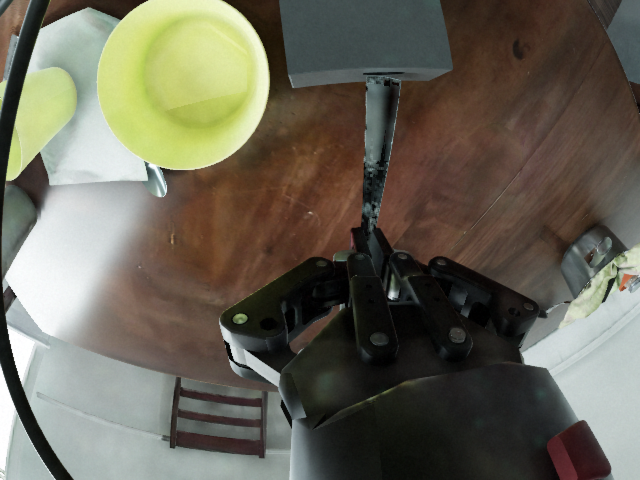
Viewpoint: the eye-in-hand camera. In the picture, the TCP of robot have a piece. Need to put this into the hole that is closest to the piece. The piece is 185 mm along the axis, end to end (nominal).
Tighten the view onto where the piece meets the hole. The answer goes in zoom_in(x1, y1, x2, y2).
zoom_in(320, 30, 510, 220)
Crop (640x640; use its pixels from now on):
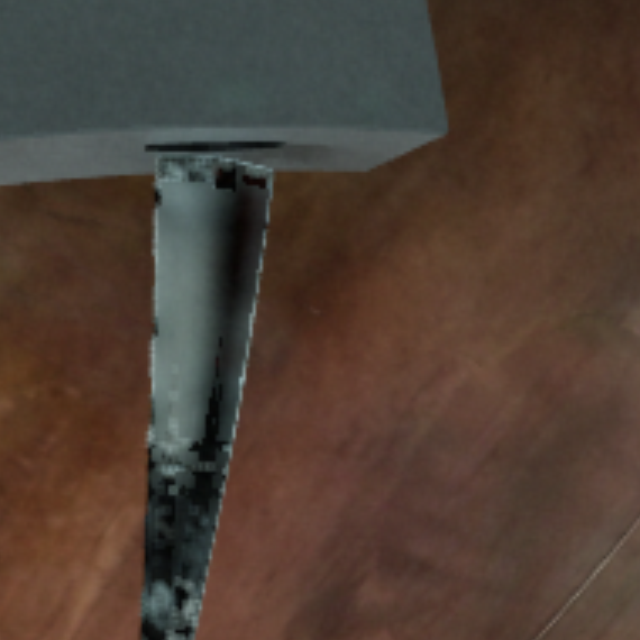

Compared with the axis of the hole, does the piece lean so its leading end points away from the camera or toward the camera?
Toward

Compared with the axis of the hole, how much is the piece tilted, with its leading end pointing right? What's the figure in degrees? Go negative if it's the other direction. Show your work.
Leading end at (214, 155)
50 mm back along its center line: (188, 467)
If it were straight, that would be at (248, 477)
The difference has a component of 60.0 px left
At about 6.32 px/mm, that's 60.0 / 6.32 = 9.5 mm
Its rear end leans asin(9.5 / 50) = 11° that way, so its leading end points right
So: +11

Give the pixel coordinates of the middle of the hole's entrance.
(213, 147)

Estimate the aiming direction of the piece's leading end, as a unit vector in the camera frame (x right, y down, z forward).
[0.03, -0.86, -0.50]

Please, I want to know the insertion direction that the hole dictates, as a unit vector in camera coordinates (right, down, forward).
[-0.12, -0.93, -0.34]

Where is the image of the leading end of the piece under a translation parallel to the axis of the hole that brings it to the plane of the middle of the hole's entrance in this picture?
(213, 145)

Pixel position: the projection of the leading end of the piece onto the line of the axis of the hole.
(214, 158)

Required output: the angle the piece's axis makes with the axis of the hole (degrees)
14 deg
